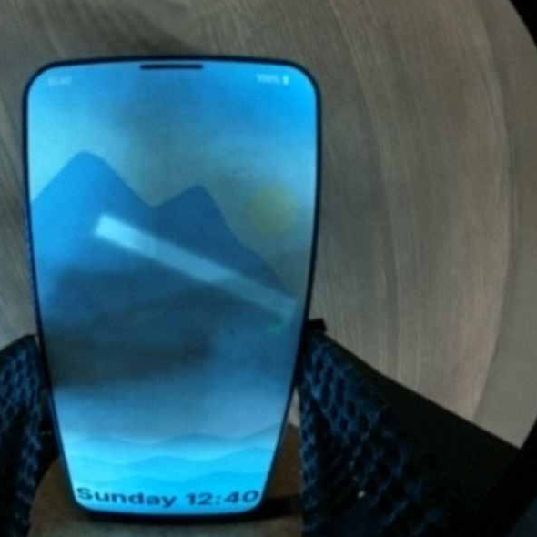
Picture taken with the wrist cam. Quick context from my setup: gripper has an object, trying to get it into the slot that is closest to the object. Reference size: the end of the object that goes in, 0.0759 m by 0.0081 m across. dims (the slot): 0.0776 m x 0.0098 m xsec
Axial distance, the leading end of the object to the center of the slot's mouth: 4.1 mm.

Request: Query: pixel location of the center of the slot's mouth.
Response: (201, 514)
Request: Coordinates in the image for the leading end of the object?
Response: (167, 509)
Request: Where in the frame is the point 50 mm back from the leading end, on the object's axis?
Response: (169, 427)
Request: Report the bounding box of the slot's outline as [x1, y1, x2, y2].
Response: [107, 496, 292, 521]
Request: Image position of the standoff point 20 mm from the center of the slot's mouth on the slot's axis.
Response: (206, 492)
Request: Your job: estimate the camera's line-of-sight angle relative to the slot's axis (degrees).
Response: 27°
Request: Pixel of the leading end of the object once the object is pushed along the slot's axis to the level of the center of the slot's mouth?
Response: (167, 513)
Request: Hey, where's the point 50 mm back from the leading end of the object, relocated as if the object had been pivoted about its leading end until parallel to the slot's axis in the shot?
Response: (170, 440)
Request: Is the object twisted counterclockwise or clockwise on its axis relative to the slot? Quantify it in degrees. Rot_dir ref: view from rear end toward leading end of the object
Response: Clockwise, 1°
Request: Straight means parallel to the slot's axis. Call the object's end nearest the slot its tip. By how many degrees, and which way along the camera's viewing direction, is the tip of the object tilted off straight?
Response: 7° toward the camera
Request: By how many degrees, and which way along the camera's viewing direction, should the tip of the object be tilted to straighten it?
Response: 7° away from the camera
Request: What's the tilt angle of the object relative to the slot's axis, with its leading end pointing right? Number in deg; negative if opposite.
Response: +1
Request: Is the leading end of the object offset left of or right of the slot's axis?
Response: Left
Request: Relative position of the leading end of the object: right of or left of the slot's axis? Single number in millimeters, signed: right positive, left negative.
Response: -14.4
